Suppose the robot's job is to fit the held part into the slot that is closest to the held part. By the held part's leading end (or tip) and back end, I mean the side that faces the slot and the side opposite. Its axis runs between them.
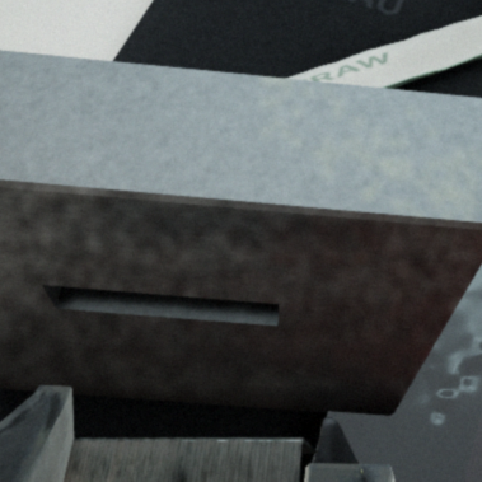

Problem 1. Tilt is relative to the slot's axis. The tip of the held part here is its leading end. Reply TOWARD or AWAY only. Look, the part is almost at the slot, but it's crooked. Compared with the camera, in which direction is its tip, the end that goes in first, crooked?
AWAY

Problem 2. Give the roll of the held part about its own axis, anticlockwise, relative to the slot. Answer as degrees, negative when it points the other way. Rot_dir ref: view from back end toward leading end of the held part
19

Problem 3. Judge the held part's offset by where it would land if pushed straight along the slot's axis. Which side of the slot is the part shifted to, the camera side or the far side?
The camera side, 21 mm.

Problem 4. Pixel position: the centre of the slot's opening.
[164, 306]

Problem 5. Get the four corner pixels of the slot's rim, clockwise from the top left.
[41, 284], [279, 304], [277, 326], [55, 308]

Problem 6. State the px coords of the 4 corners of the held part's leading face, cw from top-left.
[60, 437], [302, 436], [316, 449], [84, 449]

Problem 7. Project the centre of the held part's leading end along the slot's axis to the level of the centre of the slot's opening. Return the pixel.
[215, 261]
